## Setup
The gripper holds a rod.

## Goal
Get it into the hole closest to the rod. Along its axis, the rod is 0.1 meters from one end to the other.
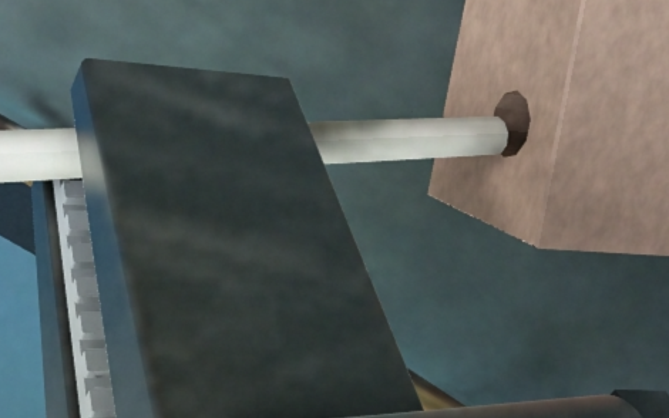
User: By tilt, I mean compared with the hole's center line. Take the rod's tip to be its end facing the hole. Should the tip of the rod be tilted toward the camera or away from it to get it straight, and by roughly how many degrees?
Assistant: Toward the camera, 7°

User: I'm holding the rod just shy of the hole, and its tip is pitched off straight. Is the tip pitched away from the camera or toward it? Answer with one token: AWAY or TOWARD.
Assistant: AWAY

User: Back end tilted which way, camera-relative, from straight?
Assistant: Toward the camera.

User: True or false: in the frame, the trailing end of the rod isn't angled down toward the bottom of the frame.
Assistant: False

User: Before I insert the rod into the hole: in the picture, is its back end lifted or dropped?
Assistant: Dropped

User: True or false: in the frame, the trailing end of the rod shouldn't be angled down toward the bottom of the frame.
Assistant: True

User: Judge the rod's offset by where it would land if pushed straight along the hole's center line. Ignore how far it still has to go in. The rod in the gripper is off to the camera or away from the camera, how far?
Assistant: Away from the camera, 1.2 mm.

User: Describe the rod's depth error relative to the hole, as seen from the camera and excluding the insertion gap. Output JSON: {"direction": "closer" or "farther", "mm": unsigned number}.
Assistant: {"direction": "farther", "mm": 1.2}

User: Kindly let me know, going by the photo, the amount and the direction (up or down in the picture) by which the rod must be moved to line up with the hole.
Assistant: Up, 1.9 mm

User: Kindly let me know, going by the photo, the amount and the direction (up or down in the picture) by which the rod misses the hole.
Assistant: Down, 1.9 mm
